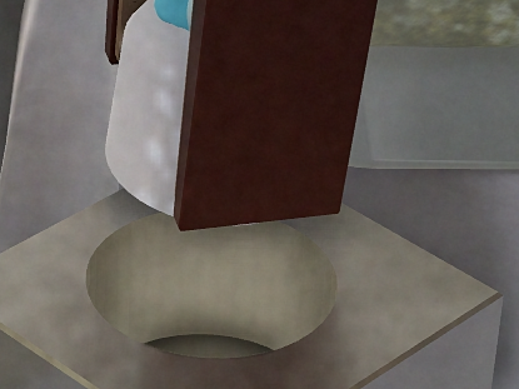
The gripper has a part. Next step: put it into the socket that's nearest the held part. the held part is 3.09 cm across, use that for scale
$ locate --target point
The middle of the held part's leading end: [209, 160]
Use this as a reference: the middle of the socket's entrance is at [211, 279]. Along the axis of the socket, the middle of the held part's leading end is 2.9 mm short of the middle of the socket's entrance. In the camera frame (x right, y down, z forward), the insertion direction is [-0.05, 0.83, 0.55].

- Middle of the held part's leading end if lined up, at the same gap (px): [212, 263]
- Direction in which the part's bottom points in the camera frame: [-0.15, 0.80, 0.58]
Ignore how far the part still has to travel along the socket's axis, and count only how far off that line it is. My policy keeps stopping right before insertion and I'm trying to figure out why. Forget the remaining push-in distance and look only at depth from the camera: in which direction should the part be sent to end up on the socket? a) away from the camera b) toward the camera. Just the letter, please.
b
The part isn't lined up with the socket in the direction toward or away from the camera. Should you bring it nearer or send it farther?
Nearer
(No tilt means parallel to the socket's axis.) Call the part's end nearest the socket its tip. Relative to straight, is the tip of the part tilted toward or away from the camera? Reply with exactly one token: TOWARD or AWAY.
AWAY
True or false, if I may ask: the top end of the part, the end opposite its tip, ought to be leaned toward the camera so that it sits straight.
False
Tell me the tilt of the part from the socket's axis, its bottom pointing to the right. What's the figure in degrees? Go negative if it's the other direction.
-6
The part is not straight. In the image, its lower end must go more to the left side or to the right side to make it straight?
right
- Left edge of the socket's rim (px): [85, 273]
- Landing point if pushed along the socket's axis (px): [208, 176]
